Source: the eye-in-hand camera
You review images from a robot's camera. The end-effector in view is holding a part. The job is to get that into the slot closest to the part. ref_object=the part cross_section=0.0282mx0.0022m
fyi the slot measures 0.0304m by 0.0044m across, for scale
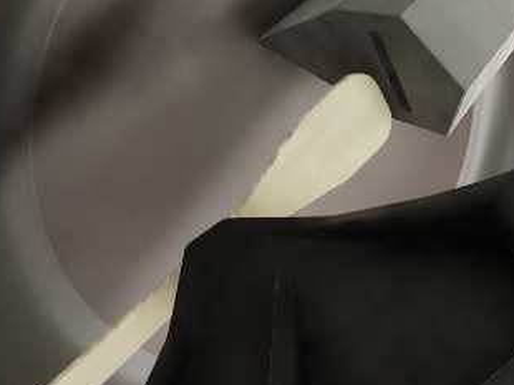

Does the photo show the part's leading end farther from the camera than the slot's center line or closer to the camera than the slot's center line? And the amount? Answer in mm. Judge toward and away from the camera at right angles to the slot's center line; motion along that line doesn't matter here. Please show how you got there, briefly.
Leading end at (381, 95), slot at (391, 73)
Gap along the axis ≈ 2.2 mm
Pushed straight in, it lands at (386, 91)
Its miss has a component of 16.2 px farther from the camera
Scale that way ≈ 1.64 px/mm
Offset = 16.2 / 1.64 = 9.9 mm
Answer: 9.9 mm farther

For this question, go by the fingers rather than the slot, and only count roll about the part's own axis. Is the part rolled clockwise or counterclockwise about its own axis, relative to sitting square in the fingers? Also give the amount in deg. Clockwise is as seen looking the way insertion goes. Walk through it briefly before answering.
Across its leading end, its midline runs from (369, 71) to (393, 118)
Square in the fingers, that would run from (367, 70) to (395, 119)
So it's rolled about 6° clockwise
Answer: 6° clockwise

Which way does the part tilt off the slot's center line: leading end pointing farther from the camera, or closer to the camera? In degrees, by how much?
7° closer

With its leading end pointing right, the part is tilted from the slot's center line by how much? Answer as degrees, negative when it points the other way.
4
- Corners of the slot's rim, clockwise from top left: (367, 30), (378, 31), (413, 113), (402, 109)
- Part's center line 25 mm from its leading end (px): (321, 152)
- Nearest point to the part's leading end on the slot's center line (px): (386, 78)
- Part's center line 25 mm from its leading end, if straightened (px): (327, 155)
